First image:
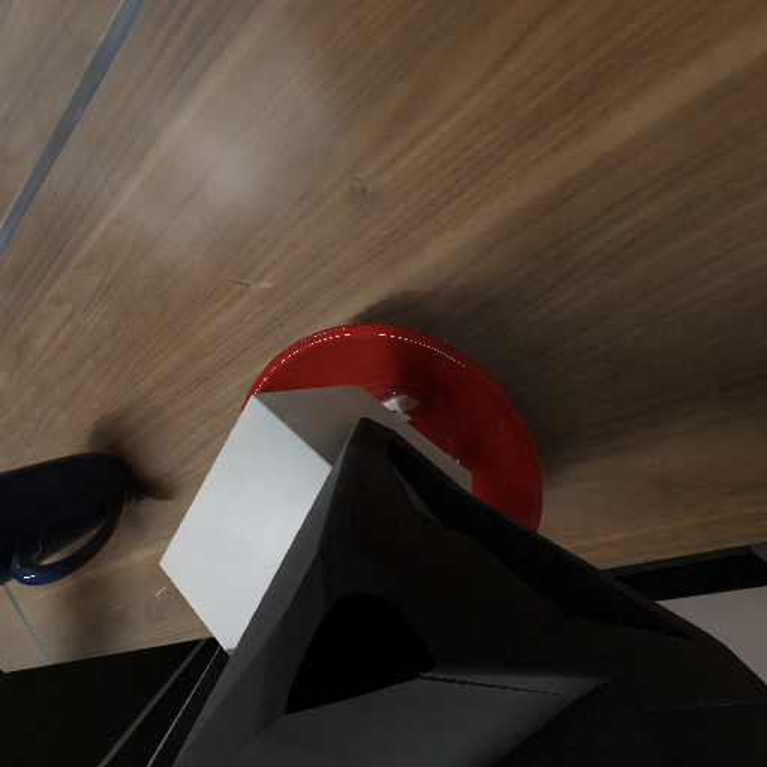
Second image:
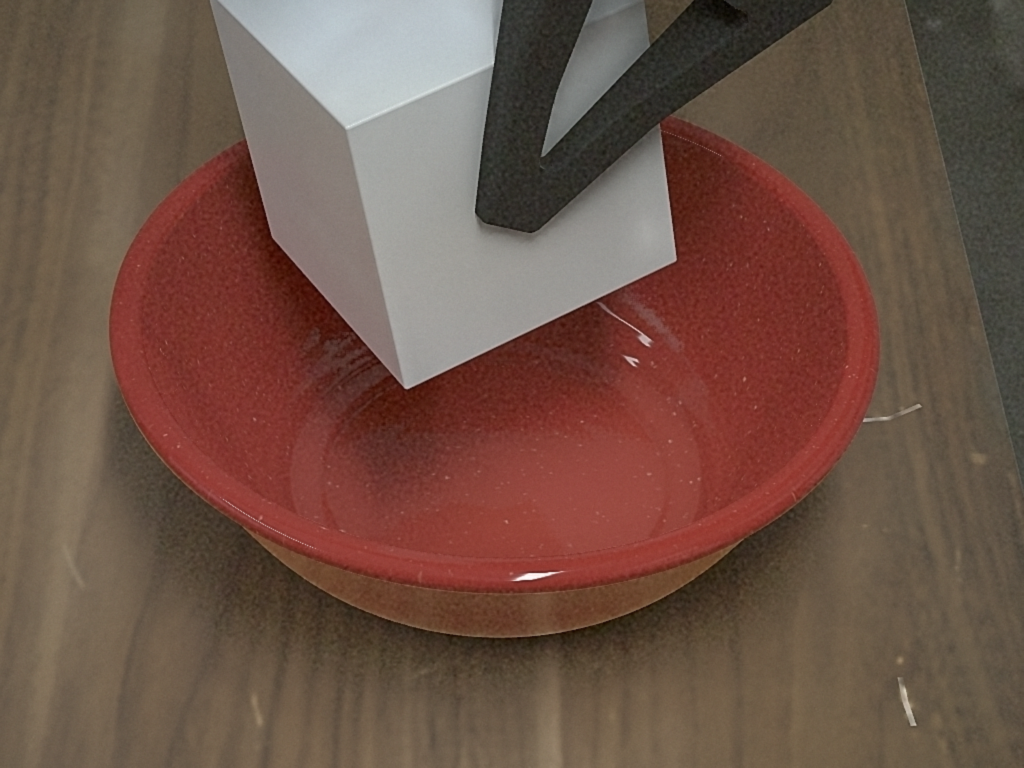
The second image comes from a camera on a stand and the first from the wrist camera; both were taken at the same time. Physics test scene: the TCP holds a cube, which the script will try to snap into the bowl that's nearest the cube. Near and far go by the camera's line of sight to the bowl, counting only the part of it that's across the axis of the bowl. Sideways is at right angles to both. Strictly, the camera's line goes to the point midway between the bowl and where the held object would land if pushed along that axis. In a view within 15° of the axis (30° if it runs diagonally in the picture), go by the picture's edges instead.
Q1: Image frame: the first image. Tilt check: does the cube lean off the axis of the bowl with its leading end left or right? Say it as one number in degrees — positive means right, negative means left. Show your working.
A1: Leading end at (372, 478)
10 mm back along its center line: (364, 486)
If it were straight, that would be at (365, 490)
The difference has a component of 2.4 px left
At about 2.27 px/mm, that's 2.4 / 2.27 = 1.1 mm
Its back end leans asin(1.1 / 10) = 6° that way, so its leading end points right
Answer: +6
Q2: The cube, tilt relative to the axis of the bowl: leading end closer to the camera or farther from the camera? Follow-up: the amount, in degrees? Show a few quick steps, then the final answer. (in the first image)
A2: Leading end at (372, 478)
10 mm back along its center line: (364, 486)
If it were straight, that would be at (365, 490)
The difference has a component of 1.9 px closer to the camera
At about 1.89 px/mm, that's 1.9 / 1.89 = 1.0 mm
Its back end leans asin(1.0 / 10) = 6° that way, so its leading end points farther from the camera
Answer: Farther, 6 degrees
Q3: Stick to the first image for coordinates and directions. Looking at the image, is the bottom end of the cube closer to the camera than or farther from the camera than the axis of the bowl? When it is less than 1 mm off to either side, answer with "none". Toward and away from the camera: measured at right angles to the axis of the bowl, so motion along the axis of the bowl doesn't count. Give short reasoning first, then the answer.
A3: The first image: leading end at (372, 478), bowl at (366, 487)
The second image: leading end at (469, 249), bowl at (496, 303)
Let g be the gap along the axis, d the offset away from the first image's camera, and s the offset to the right in the first image
s ≈ 0.4 mm
In the first image it looks -5.0 mm out along the axis: 0.61 g + 0.79 d = -5.0
In the second image it looks 11.7 mm out along the axis: 0.76 g - 0.55 d + 0.35 s = 11.7
Solving: g = 6.8 mm, d = -11.6 mm
Answer: Closer
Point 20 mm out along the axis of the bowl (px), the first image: (350, 511)
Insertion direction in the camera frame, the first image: [0.28, -0.18, 0.94]
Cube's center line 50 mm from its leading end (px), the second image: (431, 56)
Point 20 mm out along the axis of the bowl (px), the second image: (496, 231)
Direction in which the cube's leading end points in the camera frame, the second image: [0.14, 0.75, 0.65]
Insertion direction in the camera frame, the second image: [0.00, 0.74, 0.68]
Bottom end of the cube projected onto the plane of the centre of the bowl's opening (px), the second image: (469, 274)
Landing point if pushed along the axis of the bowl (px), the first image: (377, 471)
